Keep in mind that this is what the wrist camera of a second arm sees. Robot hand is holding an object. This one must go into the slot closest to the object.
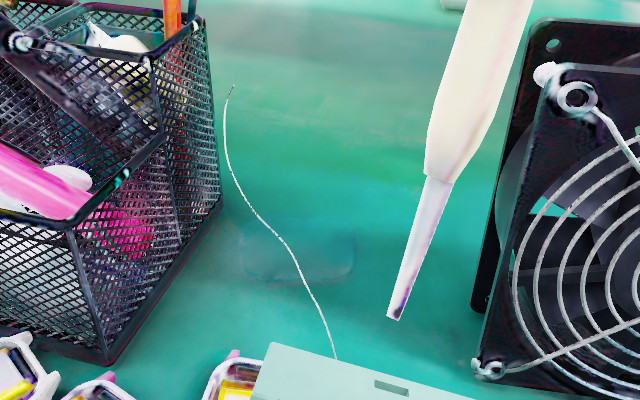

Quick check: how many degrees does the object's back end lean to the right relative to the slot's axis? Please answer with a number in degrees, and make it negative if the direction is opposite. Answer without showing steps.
+1.0

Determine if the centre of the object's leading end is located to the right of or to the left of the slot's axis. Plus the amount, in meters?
0.0041 m left

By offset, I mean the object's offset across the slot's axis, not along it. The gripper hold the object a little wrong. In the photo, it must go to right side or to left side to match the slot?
Right side

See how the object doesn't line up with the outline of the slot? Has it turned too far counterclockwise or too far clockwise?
clockwise

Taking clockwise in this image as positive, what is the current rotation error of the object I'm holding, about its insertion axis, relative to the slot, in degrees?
+16.1°

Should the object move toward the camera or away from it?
toward

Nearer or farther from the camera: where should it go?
nearer

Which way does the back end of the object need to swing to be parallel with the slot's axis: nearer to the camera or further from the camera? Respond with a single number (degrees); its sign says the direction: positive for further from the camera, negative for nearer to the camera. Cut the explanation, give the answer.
+1.3

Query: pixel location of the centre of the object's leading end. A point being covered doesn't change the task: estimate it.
(392, 317)

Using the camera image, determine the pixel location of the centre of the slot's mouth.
(391, 388)

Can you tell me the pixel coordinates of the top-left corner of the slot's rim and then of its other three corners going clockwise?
(374, 379), (408, 389), (409, 397), (374, 387)

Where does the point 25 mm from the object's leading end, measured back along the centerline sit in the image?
(431, 205)

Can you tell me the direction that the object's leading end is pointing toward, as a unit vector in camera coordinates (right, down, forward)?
[-0.27, 0.93, 0.26]

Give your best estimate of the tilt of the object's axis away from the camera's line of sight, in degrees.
66.6

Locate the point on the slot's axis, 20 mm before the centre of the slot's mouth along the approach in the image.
(420, 299)

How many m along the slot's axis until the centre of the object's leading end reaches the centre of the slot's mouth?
0.0129 m

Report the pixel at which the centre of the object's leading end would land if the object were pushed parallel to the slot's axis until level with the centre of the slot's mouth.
(375, 372)
